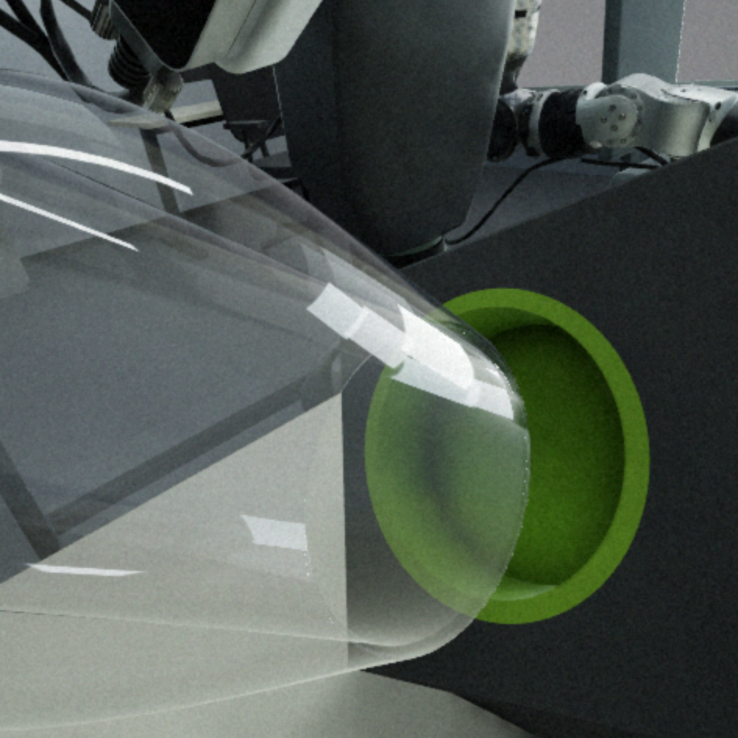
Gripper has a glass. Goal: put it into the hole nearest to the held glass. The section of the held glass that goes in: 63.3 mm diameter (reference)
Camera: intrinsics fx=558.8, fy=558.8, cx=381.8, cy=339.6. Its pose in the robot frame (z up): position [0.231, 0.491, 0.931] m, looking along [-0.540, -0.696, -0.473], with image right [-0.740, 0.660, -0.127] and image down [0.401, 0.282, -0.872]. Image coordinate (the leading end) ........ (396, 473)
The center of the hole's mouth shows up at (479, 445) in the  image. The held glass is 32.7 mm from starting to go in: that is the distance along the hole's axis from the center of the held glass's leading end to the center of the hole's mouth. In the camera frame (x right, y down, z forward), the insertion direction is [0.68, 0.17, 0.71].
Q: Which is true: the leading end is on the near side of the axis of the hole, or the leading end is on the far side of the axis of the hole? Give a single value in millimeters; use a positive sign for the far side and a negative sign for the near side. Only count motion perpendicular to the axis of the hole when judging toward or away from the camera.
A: -4
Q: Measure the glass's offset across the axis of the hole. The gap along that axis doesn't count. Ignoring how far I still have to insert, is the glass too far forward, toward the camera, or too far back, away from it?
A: It's too far forward.
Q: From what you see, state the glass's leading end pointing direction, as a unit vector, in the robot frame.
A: [-0.74, 0.19, -0.65]
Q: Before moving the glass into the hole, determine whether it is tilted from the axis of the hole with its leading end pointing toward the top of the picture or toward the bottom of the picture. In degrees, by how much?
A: 11° down
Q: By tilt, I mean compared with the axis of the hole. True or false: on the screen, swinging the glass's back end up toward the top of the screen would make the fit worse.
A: True
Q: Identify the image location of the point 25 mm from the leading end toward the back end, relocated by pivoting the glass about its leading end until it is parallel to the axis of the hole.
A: (281, 473)
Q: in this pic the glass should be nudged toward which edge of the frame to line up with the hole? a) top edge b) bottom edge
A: a
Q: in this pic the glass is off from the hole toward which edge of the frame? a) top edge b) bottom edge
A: b
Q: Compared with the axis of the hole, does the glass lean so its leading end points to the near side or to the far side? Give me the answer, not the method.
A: Near side
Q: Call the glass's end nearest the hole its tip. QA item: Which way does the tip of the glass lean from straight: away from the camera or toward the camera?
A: The tip leans 7° toward the camera.
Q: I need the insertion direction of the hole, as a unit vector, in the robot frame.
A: [-0.82, 0.00, -0.57]
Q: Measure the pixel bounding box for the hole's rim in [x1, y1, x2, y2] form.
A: [376, 306, 624, 600]
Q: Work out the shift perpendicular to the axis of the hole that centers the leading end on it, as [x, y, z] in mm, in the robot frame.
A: [-2.0, -6.0, 3.0]
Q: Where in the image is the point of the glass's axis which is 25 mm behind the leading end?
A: (274, 441)
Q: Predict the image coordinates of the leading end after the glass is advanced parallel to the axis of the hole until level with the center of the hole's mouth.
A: (495, 472)
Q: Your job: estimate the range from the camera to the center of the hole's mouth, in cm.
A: 13.0 cm
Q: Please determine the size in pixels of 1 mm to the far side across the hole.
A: 3.8
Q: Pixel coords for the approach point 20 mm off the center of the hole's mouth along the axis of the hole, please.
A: (423, 442)
